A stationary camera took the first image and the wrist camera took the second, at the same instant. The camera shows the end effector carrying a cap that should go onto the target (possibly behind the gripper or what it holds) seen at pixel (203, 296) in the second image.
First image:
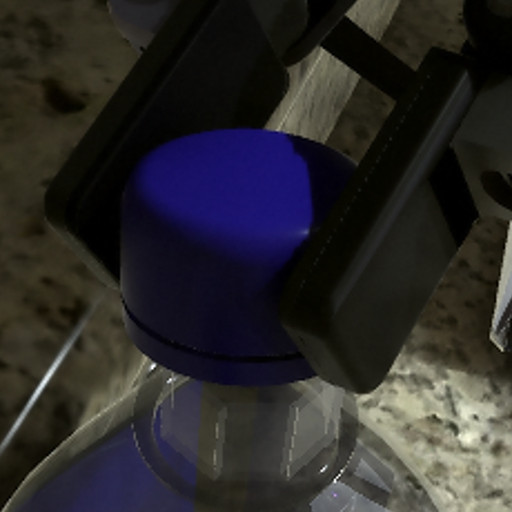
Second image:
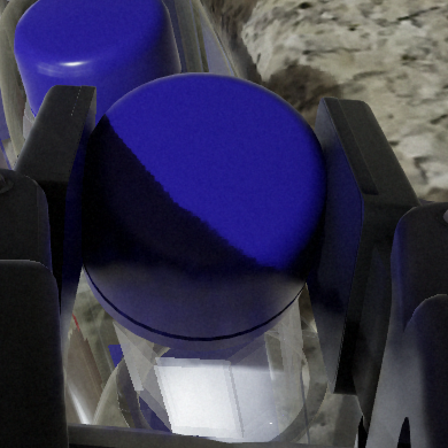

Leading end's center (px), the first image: (248, 315)
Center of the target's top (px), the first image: (256, 336)
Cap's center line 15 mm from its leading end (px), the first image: (251, 210)
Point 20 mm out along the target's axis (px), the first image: (267, 234)
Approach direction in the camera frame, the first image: [-0.18, 0.62, 0.77]
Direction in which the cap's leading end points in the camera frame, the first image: [-0.11, 0.83, 0.54]
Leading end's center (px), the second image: (194, 245)
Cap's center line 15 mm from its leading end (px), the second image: (202, 184)
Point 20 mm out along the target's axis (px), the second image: (180, 191)
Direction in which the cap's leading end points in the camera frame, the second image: [0.01, 0.52, 0.85]
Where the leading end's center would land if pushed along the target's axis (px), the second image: (202, 281)
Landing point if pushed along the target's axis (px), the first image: (245, 350)

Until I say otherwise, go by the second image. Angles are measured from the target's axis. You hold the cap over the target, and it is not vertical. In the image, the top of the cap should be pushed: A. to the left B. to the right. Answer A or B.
A

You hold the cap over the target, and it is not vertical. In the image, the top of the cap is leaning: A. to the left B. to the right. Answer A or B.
B

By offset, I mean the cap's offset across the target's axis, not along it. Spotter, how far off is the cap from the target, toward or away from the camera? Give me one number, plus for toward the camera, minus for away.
-2.8 mm

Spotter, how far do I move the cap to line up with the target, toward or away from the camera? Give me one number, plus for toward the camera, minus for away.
+2.8 mm

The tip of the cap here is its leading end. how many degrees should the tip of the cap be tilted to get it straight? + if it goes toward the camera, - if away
+16°
